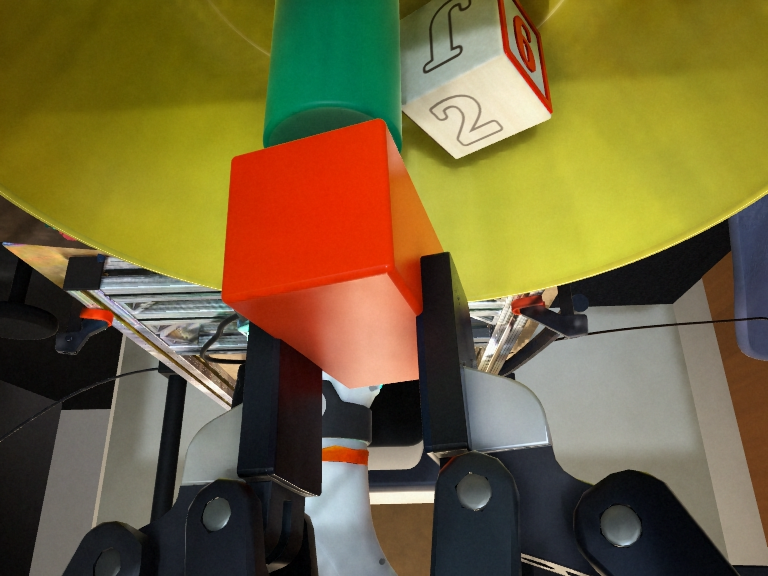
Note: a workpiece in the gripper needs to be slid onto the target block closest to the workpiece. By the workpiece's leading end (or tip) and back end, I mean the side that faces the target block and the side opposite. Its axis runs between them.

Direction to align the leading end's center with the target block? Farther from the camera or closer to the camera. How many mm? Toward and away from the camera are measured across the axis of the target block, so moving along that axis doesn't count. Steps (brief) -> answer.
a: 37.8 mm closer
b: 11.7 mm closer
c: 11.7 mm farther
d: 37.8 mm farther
Leading end at [359, 217], target block at [333, 151]
Gap along the axis ≈ 8.5 mm
Pushed straight on, it lands at [359, 183]
Its miss has a component of 31.3 px farther from the camera
Scale that way ≈ 2.68 px/mm
Offset = 31.3 / 2.68 = 11.7 mm
Final answer: b
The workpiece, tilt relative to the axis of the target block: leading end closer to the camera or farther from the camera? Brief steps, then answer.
Leading end at [359, 217]
20 mm back along its center line: [363, 301]
If it were straight, that would be at [359, 303]
The difference has a component of 1.4 px closer to the camera
At about 1.78 px/mm, that's 1.4 / 1.78 = 0.8 mm
Its back end leans asin(0.8 / 20) = 2° that way, so its leading end points farther from the camera
Final answer: Farther
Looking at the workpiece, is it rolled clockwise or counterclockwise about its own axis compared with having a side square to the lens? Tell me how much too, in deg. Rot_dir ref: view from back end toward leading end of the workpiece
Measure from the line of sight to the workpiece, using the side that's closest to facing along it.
Counterclockwise, 17°
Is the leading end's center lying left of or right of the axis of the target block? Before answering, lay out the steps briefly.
Leading end at [359, 217], target block at [333, 151]
Gap along the axis ≈ 8.5 mm
Pushed straight on, it lands at [359, 183]
Its miss has a component of 26.8 px right
Scale that way ≈ 4.7 px/mm
Offset = 26.8 / 4.7 = 5.7 mm
Final answer: Right
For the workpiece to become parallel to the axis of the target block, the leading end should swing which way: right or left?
Right
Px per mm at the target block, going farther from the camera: 2.9
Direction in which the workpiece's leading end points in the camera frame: [-0.06, -0.91, 0.42]
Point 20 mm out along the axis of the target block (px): [331, 239]
